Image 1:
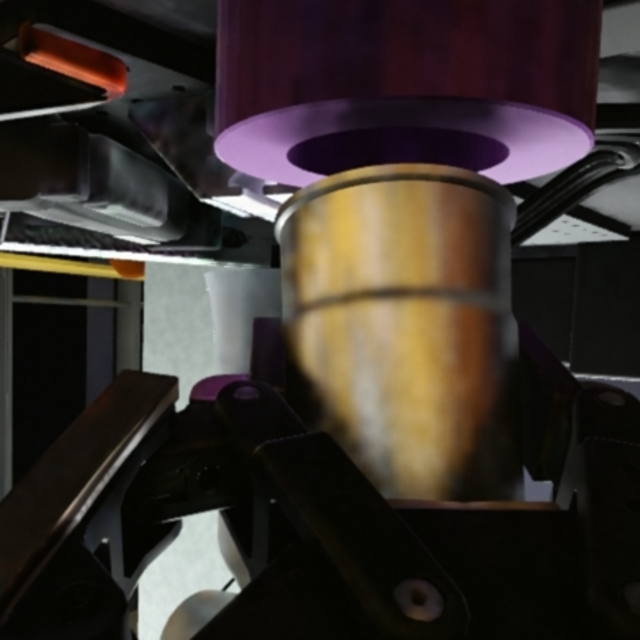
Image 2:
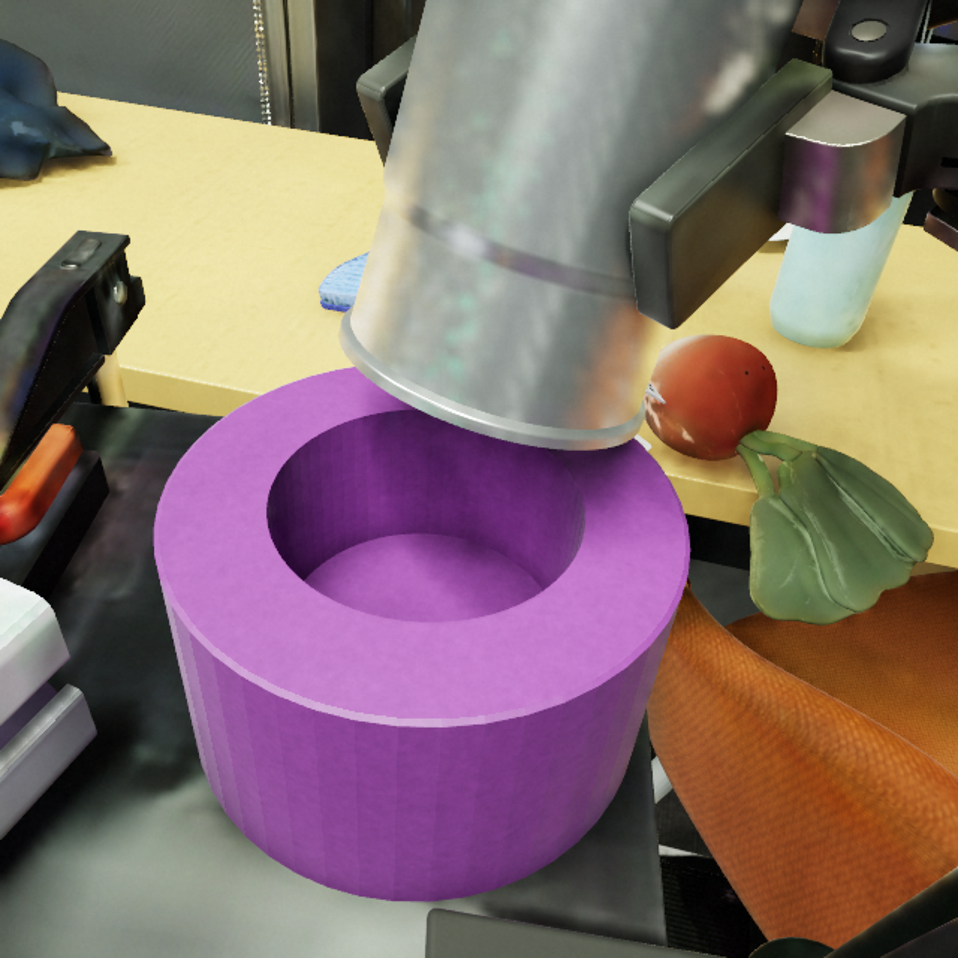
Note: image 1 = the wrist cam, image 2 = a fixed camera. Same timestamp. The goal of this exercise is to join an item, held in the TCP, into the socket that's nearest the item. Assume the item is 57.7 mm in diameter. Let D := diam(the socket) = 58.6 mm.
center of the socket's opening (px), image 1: (394, 158)
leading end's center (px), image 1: (391, 224)
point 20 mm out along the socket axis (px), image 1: (391, 233)
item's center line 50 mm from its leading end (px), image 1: (396, 426)
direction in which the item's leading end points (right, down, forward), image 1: [0.02, -0.98, 0.22]
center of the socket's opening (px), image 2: (428, 501)
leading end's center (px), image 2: (493, 369)
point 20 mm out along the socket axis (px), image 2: (432, 414)
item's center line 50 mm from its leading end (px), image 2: (585, 86)
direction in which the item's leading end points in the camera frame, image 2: [-0.28, 0.84, 0.46]
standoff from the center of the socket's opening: 20.3 mm
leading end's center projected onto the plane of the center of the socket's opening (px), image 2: (485, 455)
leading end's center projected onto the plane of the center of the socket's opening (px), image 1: (395, 140)
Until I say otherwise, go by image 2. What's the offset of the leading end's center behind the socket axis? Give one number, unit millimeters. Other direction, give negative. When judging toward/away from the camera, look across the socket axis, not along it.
15.0
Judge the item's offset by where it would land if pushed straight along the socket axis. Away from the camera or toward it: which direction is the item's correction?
Toward the camera.
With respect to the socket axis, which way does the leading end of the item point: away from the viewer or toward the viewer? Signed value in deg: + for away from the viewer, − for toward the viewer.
-12
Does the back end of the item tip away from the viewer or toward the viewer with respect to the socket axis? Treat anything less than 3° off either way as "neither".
away
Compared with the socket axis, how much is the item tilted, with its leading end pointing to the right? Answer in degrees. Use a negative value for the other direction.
-12
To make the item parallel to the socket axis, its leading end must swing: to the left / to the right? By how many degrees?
right, 12°
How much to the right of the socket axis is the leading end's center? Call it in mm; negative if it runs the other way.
10.2
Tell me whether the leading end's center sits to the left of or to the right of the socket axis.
right
